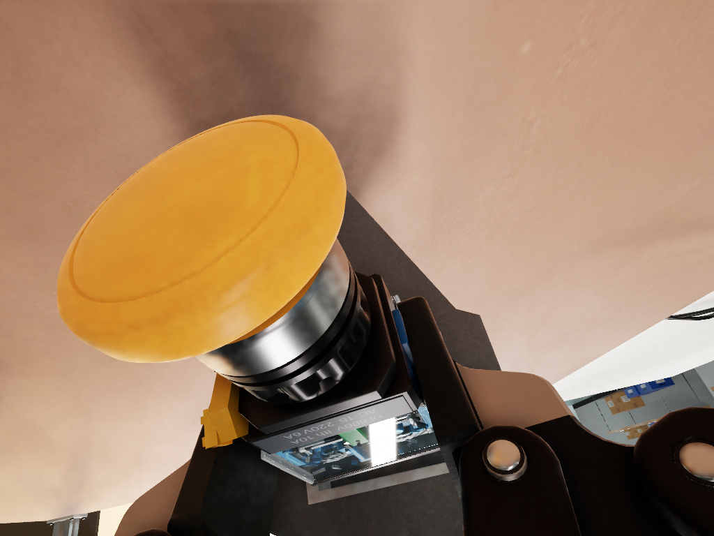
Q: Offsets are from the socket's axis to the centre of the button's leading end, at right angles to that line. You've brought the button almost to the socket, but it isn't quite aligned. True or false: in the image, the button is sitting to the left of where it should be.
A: True

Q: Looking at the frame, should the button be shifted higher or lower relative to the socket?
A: Higher

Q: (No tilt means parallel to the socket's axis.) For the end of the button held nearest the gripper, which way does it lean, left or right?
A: left

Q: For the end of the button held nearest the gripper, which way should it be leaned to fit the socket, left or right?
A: right

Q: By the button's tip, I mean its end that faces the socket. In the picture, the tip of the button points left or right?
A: right

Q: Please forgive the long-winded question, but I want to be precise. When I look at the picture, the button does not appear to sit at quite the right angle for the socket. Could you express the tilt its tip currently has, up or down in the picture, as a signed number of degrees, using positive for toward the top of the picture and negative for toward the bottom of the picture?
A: -10°

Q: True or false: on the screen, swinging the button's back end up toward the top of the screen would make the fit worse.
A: True

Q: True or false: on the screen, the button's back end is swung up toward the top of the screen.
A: True
